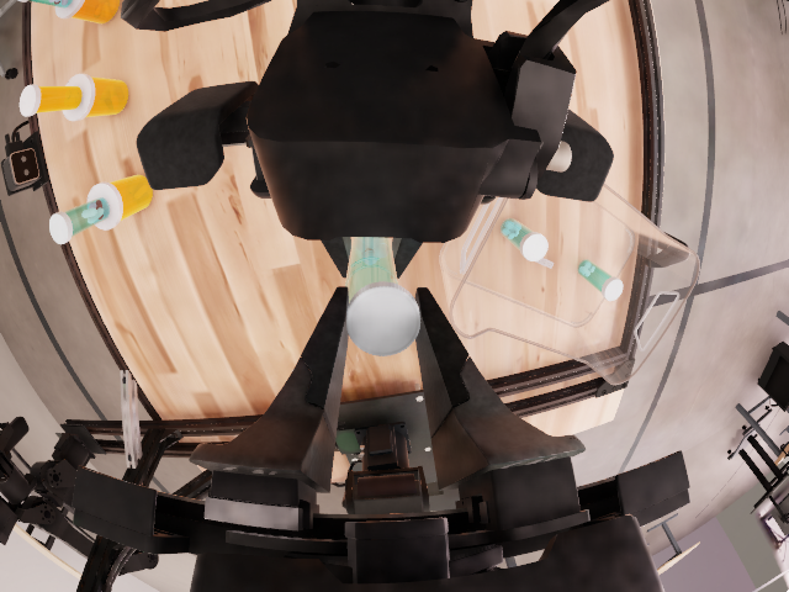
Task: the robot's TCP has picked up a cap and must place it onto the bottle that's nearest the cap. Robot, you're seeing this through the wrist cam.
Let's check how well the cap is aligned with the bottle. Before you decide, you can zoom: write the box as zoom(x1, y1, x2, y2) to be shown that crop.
zoom(300, 210, 460, 370)
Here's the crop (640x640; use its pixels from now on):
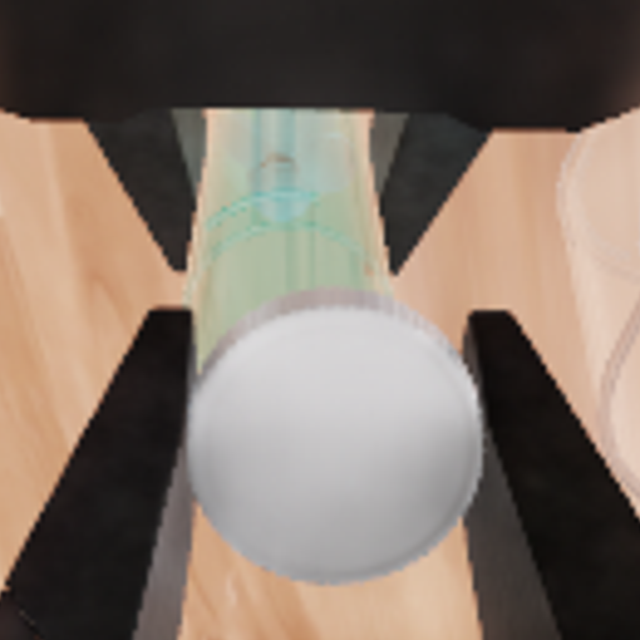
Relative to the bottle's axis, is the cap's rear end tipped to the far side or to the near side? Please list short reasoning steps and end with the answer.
If it were straight, the cap would be seen about 30° from end-on
It's seen about 20° from end-on
Its rear end leans 30 - 20 = 10° to the near side, so its leading end points to the far side
Answer: near side
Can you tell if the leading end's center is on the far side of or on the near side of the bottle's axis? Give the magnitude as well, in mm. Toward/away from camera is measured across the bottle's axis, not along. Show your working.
Leading end at [332, 426], bottle at [288, 323]
Gap along the axis ≈ 22.4 mm
Pushed straight on, it lands at [323, 318]
Its miss has a component of 2.9 px to the near side
Scale that way ≈ 8.58 px/mm
Offset = 2.9 / 8.58 = 0.3 mm
Answer: 0.3 mm to the near side
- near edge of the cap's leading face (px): [325, 284]
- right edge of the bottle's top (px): [398, 316]
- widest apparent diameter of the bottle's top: 217 px
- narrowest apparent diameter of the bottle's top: 193 px
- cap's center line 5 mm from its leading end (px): [334, 445]
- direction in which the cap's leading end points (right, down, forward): [-0.06, -0.29, 0.96]
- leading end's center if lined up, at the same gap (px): [291, 431]
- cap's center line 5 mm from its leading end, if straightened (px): [335, 455]
